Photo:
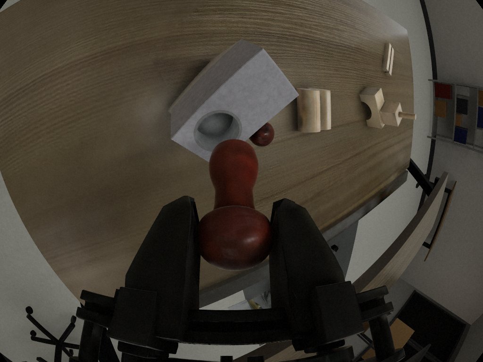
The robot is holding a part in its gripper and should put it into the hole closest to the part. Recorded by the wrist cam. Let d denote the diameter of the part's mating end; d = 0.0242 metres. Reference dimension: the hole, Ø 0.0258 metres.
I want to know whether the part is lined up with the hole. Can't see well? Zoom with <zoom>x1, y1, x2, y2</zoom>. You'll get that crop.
<zoom>70, 40, 340, 310</zoom>
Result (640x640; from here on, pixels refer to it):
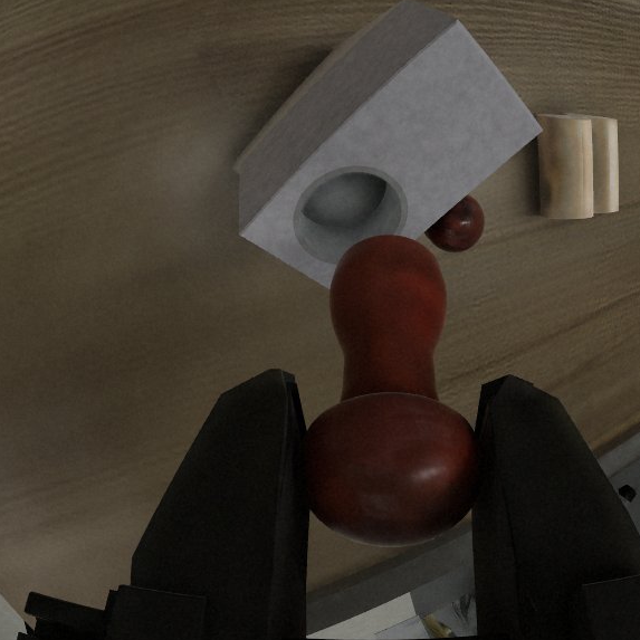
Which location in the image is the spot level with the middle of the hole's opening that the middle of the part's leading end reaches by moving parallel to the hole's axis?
[366, 222]
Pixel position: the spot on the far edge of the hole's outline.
[365, 255]
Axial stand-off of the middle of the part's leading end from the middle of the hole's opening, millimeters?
22.8 mm
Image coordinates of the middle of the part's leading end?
[388, 278]
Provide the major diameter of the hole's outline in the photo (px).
103
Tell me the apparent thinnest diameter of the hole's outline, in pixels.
85
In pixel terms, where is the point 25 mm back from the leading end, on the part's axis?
[388, 363]
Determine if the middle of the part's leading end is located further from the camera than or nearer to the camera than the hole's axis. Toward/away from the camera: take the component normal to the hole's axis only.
Further
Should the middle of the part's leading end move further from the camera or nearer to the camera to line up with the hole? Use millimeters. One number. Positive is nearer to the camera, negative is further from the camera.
2.8
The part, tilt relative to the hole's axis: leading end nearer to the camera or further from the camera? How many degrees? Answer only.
6 degrees further
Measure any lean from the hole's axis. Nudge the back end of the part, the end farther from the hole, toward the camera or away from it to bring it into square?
Away from it
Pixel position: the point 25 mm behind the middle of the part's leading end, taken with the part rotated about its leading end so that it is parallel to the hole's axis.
[421, 364]
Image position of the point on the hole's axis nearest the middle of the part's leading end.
[371, 274]
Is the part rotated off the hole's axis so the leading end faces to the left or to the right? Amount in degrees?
13 degrees right
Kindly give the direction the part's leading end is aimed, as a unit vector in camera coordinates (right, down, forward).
[-0.03, -0.69, 0.72]
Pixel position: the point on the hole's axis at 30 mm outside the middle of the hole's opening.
[378, 296]
